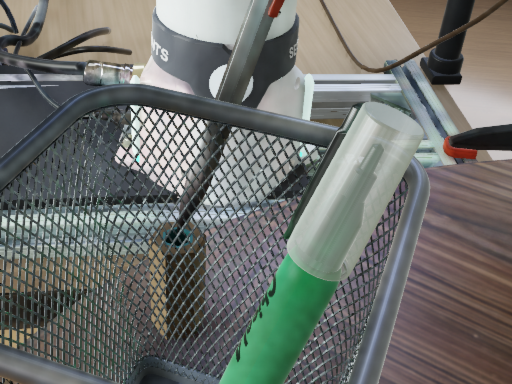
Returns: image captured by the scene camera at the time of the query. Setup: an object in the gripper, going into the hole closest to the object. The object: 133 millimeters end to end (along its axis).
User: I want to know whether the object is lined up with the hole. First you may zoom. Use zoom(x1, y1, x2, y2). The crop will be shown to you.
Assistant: zoom(110, 170, 210, 270)
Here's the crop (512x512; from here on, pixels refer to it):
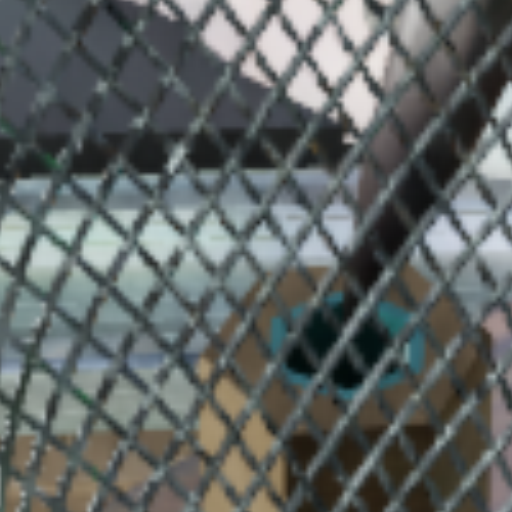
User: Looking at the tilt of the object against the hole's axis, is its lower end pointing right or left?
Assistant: left
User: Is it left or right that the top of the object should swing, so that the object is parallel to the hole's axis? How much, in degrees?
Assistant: 18° left
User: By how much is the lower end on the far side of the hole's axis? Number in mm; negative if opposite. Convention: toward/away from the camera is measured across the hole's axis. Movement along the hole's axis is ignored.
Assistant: 0
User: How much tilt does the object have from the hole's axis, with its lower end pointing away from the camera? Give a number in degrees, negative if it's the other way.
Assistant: -7
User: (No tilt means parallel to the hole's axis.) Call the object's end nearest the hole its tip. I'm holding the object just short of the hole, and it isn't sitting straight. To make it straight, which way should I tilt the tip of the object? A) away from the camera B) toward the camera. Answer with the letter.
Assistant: A
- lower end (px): [350, 328]
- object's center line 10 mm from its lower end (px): [395, 209]
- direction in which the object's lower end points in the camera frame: [-0.35, 0.83, 0.44]
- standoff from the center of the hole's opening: 2 mm
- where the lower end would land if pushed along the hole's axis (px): [350, 347]
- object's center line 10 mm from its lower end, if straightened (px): [350, 214]
